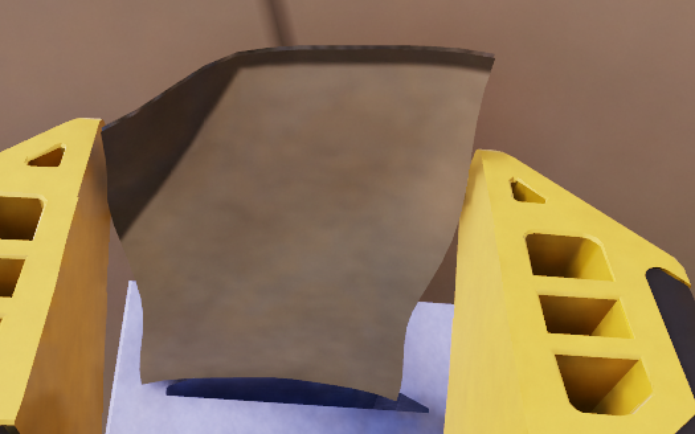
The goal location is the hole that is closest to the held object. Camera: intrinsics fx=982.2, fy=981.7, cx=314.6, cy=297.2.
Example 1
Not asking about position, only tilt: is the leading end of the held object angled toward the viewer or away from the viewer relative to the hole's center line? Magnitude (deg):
1° away
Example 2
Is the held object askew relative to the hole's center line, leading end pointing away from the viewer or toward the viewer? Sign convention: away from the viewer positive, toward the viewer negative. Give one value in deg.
+1
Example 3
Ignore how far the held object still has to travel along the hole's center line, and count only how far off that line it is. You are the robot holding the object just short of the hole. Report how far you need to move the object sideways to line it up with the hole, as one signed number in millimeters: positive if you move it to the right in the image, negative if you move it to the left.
+7 mm
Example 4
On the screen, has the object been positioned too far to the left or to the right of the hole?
It has been positioned too far to the left.
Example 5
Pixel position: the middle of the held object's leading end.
(270, 384)
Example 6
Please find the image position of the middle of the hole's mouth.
(298, 390)
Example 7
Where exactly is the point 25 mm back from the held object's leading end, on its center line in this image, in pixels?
(277, 331)
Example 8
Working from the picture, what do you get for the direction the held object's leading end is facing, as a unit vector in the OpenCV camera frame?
[-0.10, 0.50, 0.86]
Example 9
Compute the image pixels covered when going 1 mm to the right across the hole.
4.5
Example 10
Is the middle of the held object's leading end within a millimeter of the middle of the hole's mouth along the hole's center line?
Yes
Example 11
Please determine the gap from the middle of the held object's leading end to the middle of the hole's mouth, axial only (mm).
0
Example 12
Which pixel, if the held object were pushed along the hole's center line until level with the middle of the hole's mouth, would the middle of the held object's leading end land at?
(269, 385)
